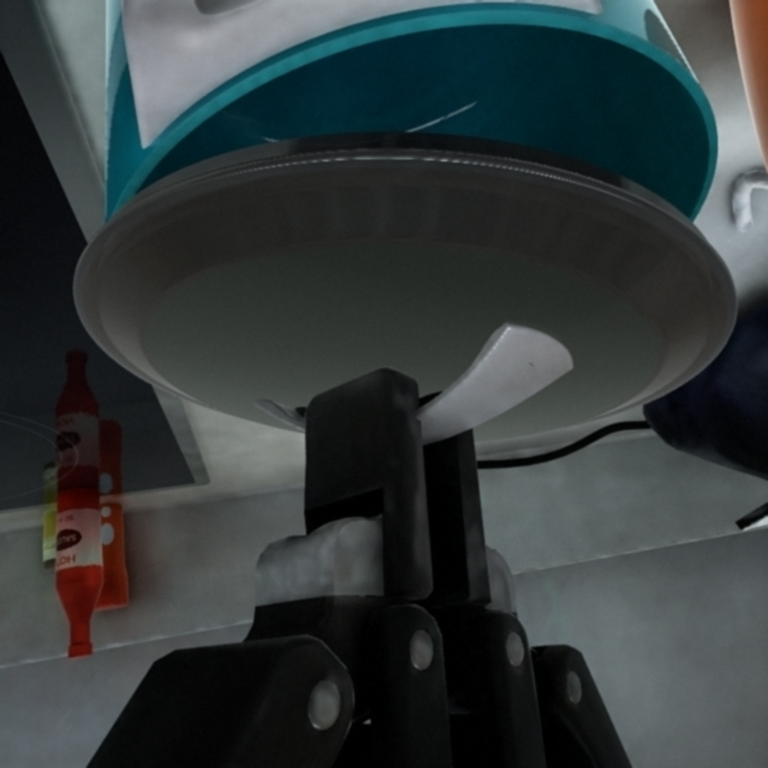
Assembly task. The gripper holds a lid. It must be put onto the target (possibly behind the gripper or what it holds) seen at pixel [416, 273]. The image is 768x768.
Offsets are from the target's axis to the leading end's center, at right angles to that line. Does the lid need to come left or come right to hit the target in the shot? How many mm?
Right, 5.6 mm

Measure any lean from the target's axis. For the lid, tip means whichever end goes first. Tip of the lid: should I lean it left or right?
Left.

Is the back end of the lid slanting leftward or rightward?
It slants leftward.
